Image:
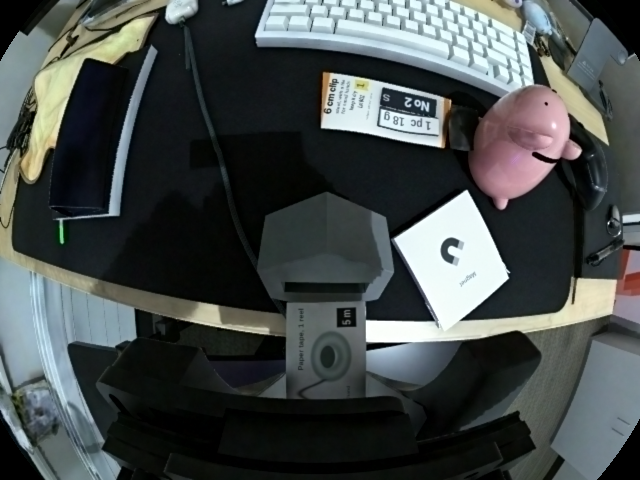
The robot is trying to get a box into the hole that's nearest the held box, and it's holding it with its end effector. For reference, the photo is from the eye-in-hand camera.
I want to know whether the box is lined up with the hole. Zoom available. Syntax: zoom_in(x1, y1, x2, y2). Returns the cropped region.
zoom_in(260, 240, 420, 400)
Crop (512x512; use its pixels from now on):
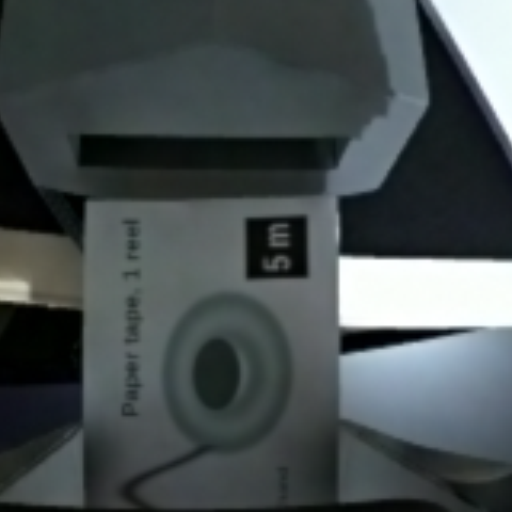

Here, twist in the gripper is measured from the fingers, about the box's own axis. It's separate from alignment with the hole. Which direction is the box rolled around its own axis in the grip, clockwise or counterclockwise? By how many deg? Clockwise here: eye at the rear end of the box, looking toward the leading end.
2 deg counterclockwise

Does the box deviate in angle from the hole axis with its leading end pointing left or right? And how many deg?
1 deg left

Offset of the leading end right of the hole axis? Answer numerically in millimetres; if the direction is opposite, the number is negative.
0.5

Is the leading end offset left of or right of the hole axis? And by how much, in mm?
0.5 mm right

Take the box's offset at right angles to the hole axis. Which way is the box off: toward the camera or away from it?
Away from the camera, 18.8 mm.

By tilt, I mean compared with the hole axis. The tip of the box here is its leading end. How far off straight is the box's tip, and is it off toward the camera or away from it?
13°, toward the camera

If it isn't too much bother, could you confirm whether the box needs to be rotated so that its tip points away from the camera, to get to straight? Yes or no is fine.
Yes

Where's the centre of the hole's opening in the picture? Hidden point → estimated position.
x=208, y=153

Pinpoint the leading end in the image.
x=210, y=201

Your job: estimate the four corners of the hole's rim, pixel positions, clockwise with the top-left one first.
x=65, y=132, x=352, y=136, x=337, y=169, x=77, y=166

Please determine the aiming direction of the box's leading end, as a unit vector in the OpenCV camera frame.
[0.00, -0.94, 0.34]

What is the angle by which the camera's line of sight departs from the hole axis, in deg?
68

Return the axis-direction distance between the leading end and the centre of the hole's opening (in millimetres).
2.8

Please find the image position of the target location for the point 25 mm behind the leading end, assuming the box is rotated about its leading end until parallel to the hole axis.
x=209, y=323
